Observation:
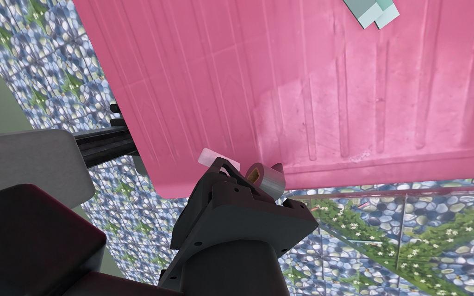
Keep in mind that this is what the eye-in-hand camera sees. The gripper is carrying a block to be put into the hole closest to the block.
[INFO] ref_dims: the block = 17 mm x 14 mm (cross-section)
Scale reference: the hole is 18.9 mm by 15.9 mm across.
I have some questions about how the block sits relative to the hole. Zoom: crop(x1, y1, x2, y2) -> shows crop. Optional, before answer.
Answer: crop(170, 120, 270, 220)
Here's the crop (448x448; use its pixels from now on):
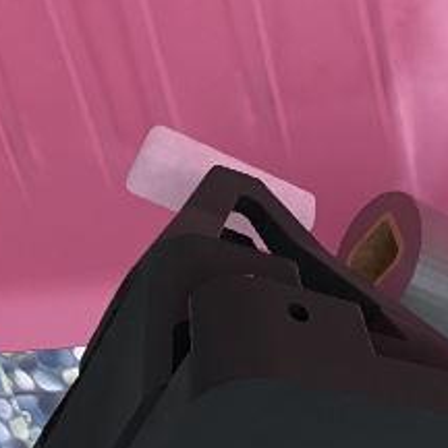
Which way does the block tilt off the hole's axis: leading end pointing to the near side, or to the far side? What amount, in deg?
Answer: near side, 9.2°
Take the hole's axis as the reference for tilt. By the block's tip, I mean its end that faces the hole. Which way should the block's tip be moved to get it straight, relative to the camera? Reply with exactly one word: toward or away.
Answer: away
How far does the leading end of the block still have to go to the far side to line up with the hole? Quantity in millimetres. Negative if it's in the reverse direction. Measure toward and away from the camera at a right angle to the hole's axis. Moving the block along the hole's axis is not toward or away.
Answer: -5.5
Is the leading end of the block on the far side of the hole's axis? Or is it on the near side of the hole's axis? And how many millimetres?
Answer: far side, 5.5 mm
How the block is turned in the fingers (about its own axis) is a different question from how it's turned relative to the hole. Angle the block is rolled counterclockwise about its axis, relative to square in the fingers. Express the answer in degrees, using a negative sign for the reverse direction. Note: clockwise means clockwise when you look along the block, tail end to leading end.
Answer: -7.4
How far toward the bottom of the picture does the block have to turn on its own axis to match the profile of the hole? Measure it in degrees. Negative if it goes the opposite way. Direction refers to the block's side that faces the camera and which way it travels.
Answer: -6.9
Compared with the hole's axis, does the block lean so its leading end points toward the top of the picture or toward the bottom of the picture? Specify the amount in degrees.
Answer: down, 0.6°
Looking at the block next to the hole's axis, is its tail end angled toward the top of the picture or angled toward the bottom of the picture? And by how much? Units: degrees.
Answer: up, 0.6°
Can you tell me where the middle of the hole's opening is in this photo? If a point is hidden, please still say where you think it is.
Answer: (373, 256)
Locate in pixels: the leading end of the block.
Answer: (303, 228)
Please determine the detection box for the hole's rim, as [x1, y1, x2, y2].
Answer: [349, 216, 400, 298]
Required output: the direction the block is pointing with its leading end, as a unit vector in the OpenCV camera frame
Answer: [0.88, 0.43, 0.22]
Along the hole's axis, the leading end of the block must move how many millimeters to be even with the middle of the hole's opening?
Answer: 21.4 mm
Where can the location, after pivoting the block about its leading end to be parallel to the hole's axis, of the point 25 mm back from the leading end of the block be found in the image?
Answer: (226, 194)
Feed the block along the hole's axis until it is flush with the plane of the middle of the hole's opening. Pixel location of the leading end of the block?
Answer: (363, 253)
